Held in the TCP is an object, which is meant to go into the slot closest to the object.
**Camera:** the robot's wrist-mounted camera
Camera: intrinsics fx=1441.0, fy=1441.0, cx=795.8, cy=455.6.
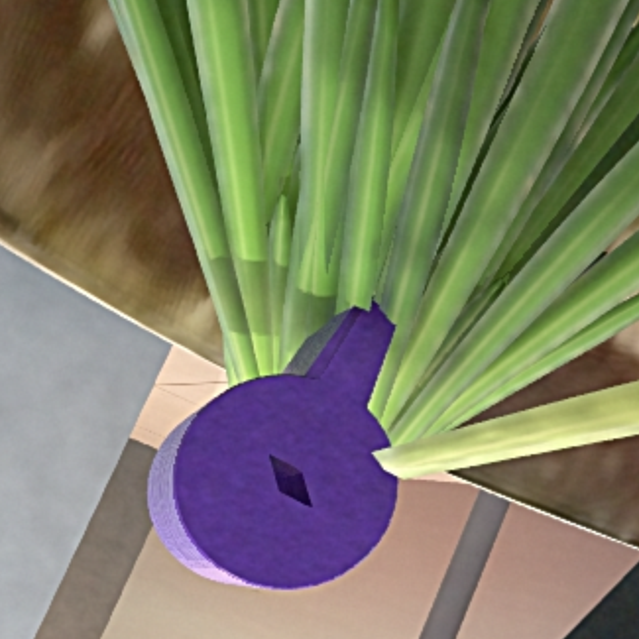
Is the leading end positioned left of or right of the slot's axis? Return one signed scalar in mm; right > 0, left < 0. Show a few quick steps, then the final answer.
Leading end at (384, 466), slot at (290, 481)
Gap along the axis ≈ 32.4 mm
Pushed straight in, it lands at (318, 481)
Its miss has a component of 28.4 px right
Scale that way ≈ 9.01 px/mm
Offset = 28.4 / 9.01 = 3.2 mm
Answer: 3.2
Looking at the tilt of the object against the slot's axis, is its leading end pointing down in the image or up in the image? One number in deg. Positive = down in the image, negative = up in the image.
1
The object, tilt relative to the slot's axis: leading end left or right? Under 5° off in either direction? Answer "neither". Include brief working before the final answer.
Leading end at (384, 466)
30 mm back along its center line: (536, 438)
If it were straight, that would be at (474, 445)
The difference has a component of 63.9 px right
At about 12.28 px/mm, that's 63.9 / 12.28 = 5.2 mm
Its rear end leans asin(5.2 / 30) = 10° that way, so its leading end points left
Answer: Left
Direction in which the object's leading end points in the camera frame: [-0.63, 0.08, 0.77]
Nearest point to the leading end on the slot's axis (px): (350, 465)
